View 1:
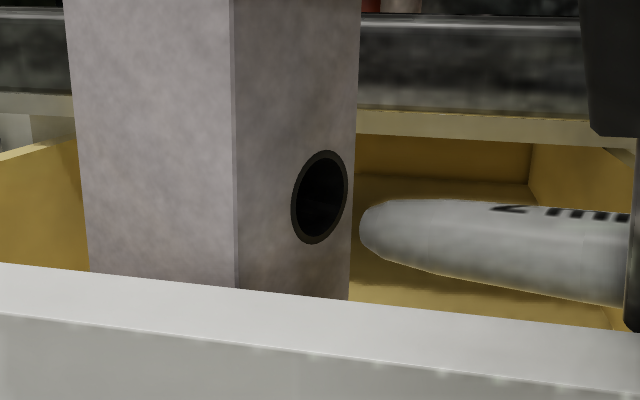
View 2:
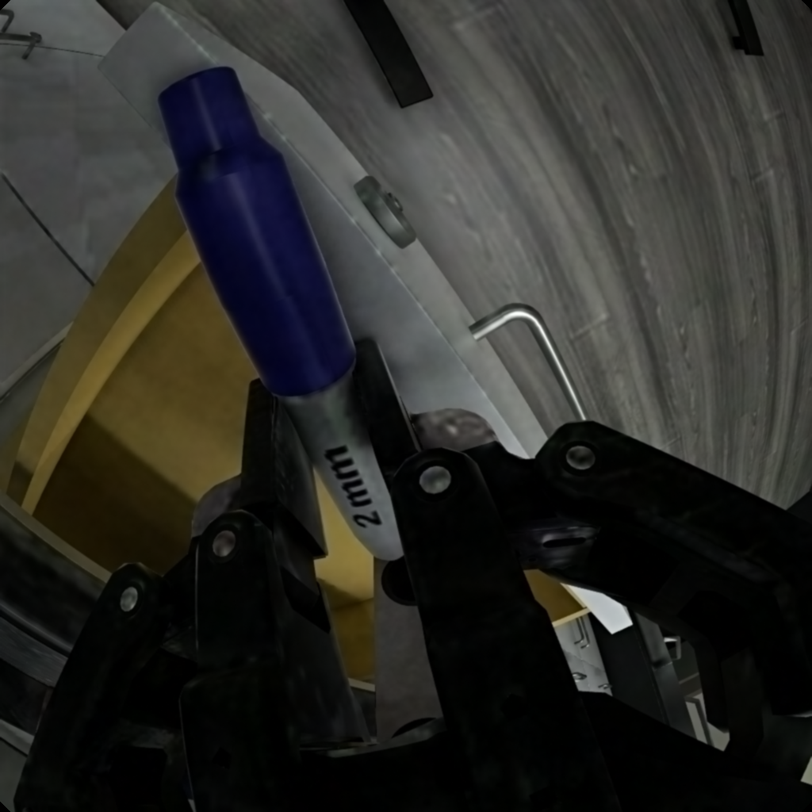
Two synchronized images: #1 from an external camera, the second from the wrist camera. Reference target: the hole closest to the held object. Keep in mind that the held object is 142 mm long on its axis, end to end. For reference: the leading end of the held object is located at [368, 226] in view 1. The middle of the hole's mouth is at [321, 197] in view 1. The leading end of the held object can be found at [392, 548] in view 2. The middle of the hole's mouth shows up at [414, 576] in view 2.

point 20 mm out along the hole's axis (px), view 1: [390, 213]
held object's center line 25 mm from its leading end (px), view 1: [463, 239]
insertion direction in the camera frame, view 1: [-0.82, -0.19, 0.54]
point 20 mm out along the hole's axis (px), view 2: [403, 549]
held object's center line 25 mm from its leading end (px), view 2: [374, 513]
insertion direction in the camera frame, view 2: [0.20, 0.78, 0.59]
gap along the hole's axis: 11 mm
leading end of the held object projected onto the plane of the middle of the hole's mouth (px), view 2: [399, 563]
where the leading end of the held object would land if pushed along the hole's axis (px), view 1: [332, 217]
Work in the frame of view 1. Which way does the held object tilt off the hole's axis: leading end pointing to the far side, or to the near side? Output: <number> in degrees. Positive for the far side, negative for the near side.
2
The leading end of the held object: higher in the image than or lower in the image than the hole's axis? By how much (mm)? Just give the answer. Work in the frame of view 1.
4 mm lower
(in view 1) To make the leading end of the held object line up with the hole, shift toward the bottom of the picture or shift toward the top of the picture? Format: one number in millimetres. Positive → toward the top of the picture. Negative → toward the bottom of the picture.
4
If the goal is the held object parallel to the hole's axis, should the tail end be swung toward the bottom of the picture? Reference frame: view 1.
yes
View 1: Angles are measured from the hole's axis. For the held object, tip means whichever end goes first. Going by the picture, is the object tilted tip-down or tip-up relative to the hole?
tip-down
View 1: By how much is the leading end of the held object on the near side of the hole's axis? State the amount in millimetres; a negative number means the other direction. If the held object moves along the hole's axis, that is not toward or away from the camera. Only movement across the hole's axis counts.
-8
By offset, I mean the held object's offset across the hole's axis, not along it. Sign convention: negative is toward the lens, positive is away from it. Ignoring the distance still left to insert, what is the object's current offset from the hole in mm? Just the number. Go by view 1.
8
